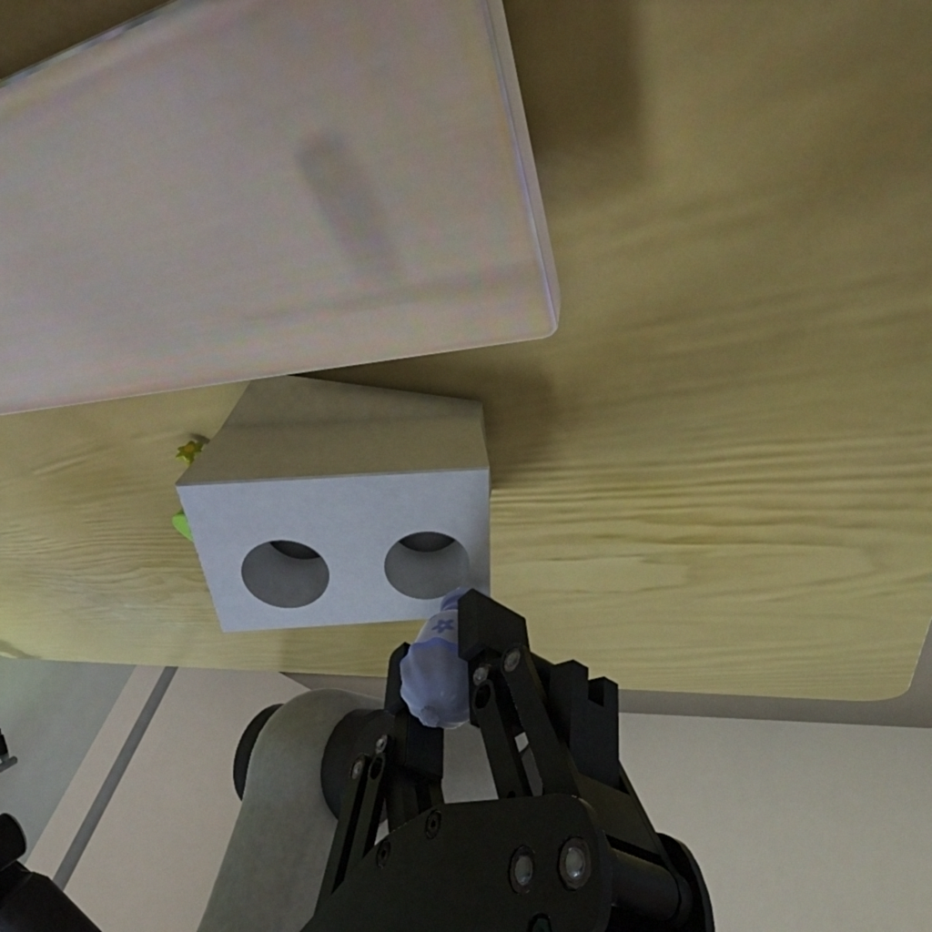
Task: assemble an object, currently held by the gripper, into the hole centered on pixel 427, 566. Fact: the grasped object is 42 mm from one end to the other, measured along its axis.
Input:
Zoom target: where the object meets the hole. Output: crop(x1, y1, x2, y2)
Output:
crop(300, 530, 620, 850)
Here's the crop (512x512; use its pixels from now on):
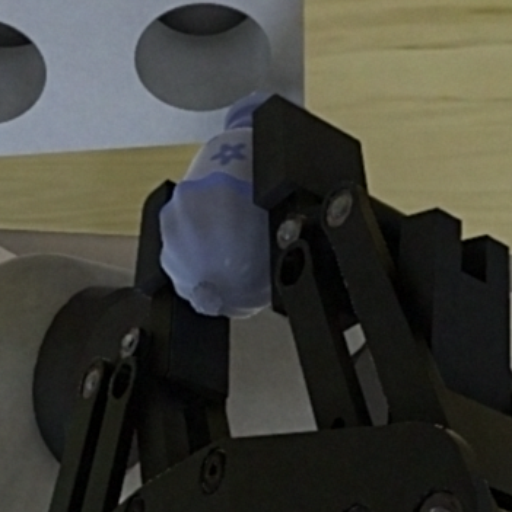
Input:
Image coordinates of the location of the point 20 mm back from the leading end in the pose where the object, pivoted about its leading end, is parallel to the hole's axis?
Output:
(282, 221)
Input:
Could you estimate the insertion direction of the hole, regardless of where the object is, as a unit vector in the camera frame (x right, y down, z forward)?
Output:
[-0.06, -0.47, 0.88]
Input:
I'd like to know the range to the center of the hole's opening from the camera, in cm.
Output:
17.2 cm
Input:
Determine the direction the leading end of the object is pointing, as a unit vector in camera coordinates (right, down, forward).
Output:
[0.26, -0.35, 0.90]
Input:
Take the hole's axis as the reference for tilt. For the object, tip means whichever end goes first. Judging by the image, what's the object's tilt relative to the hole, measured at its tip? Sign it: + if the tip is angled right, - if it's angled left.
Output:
19°
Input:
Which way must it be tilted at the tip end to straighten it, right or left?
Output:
left
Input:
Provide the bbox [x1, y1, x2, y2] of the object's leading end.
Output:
[224, 91, 326, 180]
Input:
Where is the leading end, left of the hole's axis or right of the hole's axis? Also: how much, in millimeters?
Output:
right, 13 mm
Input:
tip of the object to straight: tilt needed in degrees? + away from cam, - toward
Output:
-7°
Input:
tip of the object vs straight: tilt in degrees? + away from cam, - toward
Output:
+7°
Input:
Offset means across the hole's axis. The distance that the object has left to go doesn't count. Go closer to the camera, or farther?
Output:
Closer.
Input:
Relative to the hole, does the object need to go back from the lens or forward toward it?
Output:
Forward toward the lens, 10 mm.
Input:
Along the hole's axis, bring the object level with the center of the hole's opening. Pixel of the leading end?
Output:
(270, 95)
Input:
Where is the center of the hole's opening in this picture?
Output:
(203, 59)
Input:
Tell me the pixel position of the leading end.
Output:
(274, 136)
